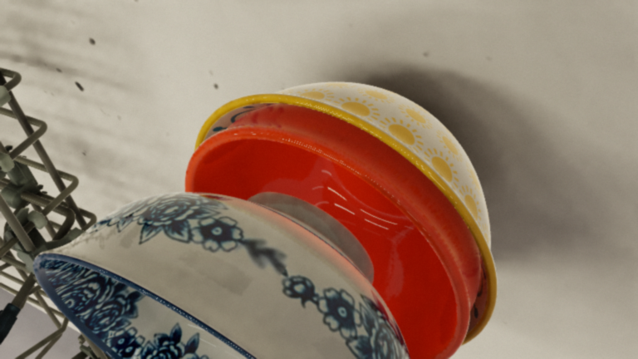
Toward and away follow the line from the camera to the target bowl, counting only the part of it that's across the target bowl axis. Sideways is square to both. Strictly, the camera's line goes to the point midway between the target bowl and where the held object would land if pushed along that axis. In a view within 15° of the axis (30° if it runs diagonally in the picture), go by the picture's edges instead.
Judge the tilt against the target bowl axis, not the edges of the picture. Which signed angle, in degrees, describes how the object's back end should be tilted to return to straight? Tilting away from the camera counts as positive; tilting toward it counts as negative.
-8°

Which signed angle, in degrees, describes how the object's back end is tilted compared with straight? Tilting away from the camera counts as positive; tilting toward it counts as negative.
+8°

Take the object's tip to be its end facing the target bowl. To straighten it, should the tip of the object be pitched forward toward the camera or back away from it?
The tip should be pitched back away from the camera.

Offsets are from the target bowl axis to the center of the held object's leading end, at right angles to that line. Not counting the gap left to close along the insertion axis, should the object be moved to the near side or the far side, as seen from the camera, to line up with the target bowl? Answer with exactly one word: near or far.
far

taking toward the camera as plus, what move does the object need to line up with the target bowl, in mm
-17.4 mm

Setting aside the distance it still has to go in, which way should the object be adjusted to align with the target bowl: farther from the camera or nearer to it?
Farther
